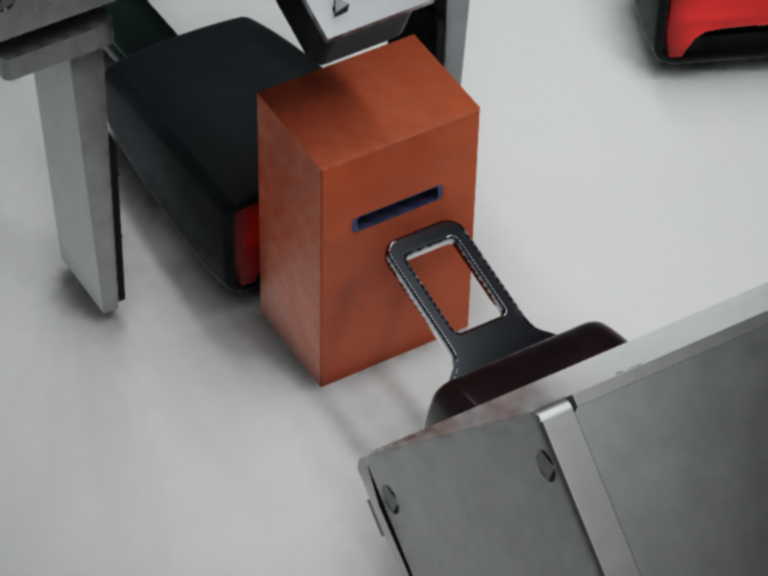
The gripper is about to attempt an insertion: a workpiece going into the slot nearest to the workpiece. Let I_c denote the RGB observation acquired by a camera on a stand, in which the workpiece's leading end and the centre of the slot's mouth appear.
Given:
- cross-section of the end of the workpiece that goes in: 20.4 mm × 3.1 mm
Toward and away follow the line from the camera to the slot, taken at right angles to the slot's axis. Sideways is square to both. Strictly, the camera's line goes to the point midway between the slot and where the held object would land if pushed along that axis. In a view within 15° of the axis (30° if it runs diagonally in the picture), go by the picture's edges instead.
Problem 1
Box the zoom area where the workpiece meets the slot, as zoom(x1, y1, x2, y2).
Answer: zoom(280, 110, 600, 430)
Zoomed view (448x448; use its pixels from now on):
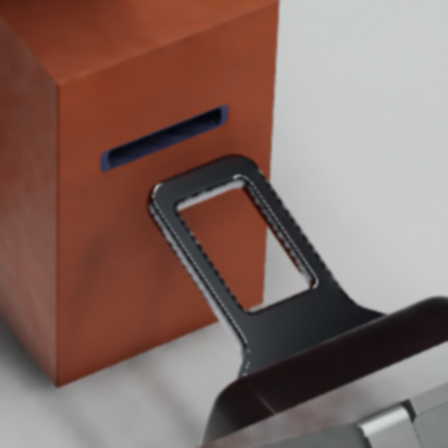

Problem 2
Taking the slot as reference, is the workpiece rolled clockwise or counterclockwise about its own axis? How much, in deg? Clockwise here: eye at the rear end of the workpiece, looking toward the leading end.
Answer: 1° clockwise

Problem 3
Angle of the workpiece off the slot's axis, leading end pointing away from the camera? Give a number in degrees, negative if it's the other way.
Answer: -11

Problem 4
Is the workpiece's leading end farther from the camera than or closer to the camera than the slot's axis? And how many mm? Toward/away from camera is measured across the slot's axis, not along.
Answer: 1.7 mm farther

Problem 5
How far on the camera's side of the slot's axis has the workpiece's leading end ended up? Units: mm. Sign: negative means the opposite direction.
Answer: -1.7

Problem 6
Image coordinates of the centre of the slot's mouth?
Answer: (164, 138)

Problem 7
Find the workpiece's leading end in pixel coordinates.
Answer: (191, 171)

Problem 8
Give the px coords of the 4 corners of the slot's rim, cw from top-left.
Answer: (108, 151), (221, 106), (220, 125), (107, 169)

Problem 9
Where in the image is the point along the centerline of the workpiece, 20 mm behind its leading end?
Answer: (253, 265)

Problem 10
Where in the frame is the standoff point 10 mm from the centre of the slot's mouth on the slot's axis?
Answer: (196, 175)

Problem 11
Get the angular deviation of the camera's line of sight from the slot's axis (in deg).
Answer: 52

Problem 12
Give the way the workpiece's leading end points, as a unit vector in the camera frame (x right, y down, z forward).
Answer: [-0.50, -0.76, 0.43]

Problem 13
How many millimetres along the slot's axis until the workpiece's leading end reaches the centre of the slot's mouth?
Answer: 7.5 mm

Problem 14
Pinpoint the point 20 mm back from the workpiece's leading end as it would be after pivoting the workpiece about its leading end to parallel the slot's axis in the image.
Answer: (255, 248)

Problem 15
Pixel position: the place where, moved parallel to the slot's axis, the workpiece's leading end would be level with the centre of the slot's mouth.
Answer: (167, 143)
